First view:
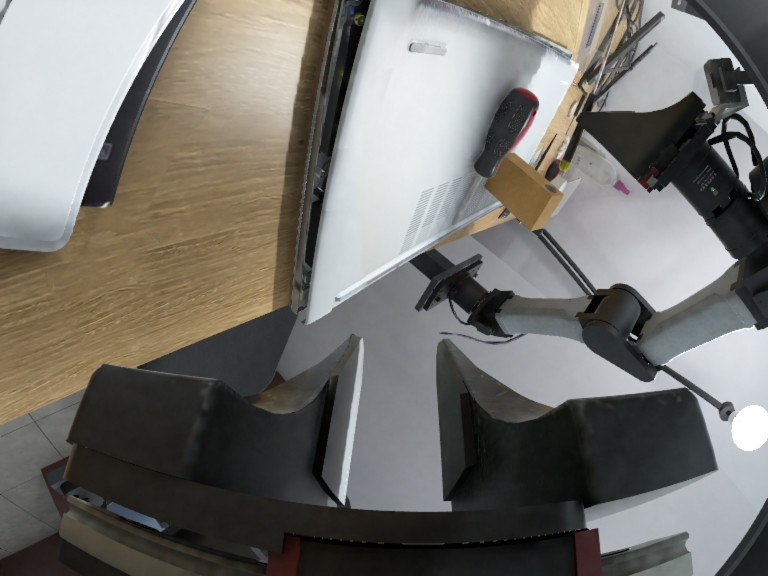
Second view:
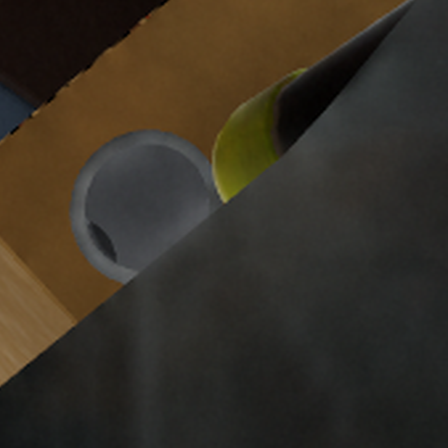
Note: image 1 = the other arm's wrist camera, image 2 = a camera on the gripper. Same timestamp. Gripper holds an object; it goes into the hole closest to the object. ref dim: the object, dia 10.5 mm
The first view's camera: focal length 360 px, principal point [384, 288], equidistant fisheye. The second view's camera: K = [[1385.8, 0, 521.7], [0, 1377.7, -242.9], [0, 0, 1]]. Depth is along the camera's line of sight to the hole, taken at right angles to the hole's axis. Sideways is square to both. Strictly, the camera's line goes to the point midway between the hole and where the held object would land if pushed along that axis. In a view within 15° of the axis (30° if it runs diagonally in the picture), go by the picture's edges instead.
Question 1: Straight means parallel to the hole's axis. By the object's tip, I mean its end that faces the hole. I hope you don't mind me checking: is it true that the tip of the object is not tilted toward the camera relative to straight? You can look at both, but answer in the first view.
No
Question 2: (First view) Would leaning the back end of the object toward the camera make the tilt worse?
No
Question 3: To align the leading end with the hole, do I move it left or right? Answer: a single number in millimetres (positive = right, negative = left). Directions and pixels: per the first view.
0
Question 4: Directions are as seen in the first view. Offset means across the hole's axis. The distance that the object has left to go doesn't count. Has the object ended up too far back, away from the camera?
Yes
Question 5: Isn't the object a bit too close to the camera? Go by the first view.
No
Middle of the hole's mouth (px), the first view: [551, 188]
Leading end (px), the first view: [562, 170]
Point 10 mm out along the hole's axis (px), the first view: [555, 181]
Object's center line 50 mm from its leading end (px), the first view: [580, 126]
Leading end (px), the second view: [261, 170]
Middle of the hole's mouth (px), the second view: [148, 206]
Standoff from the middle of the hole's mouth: 24 mm
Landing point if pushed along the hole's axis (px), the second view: [180, 225]
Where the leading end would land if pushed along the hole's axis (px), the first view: [551, 187]
